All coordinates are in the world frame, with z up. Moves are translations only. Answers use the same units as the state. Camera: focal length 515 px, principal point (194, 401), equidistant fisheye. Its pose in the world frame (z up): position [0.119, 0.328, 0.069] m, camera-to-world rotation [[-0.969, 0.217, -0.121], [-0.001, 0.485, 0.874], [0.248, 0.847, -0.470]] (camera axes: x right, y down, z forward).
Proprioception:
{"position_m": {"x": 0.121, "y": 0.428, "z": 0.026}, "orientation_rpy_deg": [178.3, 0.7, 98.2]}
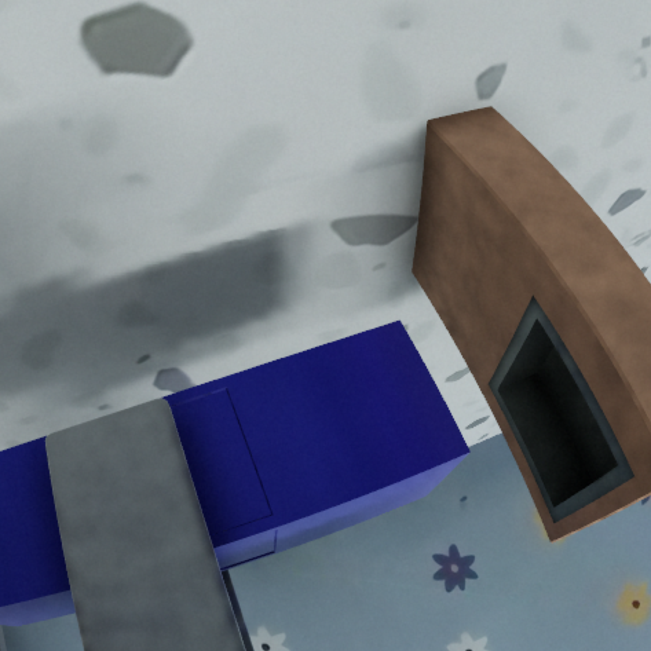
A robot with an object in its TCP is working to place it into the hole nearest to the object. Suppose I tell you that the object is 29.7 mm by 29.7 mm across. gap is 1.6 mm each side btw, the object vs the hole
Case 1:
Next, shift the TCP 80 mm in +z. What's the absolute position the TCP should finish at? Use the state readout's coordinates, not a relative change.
{"x": 0.121, "y": 0.428, "z": 0.106}
